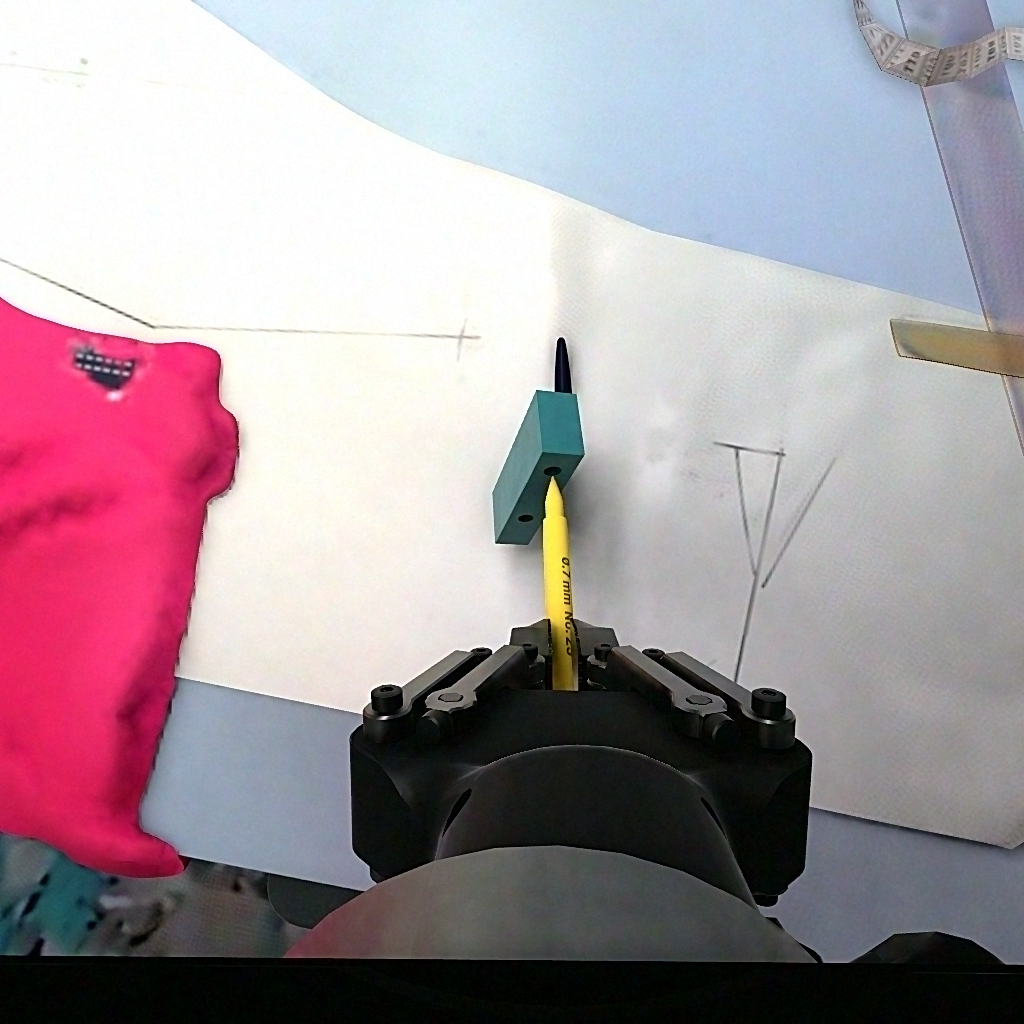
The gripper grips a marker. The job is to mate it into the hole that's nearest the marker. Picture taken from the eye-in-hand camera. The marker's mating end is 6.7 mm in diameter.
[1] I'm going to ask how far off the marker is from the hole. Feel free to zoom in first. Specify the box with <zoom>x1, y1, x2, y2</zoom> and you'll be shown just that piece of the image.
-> <zoom>520, 430, 620, 530</zoom>
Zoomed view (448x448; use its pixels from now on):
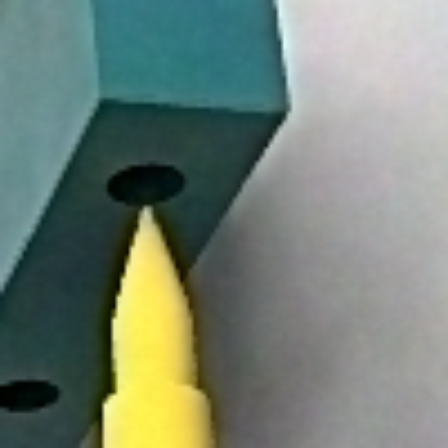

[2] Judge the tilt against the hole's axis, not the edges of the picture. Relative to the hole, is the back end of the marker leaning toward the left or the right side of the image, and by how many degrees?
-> Toward the left side, 3 degrees

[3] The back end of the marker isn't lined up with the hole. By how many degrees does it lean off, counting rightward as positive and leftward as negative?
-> -3°
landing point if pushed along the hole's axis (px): (145, 193)
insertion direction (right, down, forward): [-0.06, -0.89, 0.46]
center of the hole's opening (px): (145, 184)
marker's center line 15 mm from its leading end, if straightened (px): (161, 341)
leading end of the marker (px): (147, 206)
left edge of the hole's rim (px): (106, 189)

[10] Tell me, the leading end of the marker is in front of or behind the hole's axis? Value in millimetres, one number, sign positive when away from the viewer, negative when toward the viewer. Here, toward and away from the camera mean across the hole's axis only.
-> 1.6

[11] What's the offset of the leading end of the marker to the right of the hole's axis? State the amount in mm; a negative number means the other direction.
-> -0.1
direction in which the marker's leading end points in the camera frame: [-0.01, -0.88, 0.47]
